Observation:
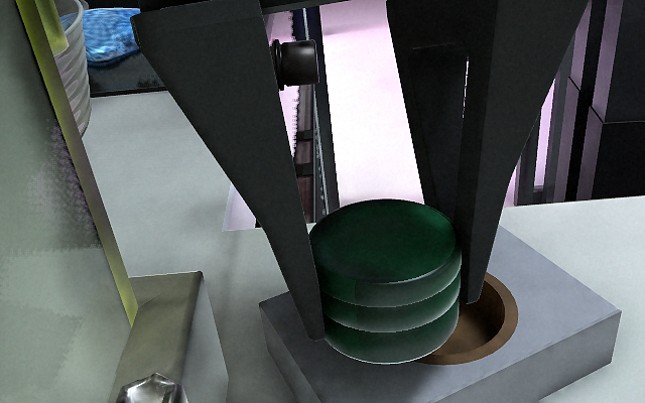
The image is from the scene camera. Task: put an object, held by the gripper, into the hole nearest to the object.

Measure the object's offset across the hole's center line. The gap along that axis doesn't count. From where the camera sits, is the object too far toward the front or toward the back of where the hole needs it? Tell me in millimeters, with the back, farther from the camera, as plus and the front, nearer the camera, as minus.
-18.1 mm
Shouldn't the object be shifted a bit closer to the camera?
No
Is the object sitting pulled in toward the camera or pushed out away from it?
Pulled in toward the camera, 18.1 mm.
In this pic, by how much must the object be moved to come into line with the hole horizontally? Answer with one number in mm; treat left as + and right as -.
-13.3 mm
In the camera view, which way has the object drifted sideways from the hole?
To the left
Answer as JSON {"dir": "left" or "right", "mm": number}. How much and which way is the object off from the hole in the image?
{"dir": "left", "mm": 13.3}
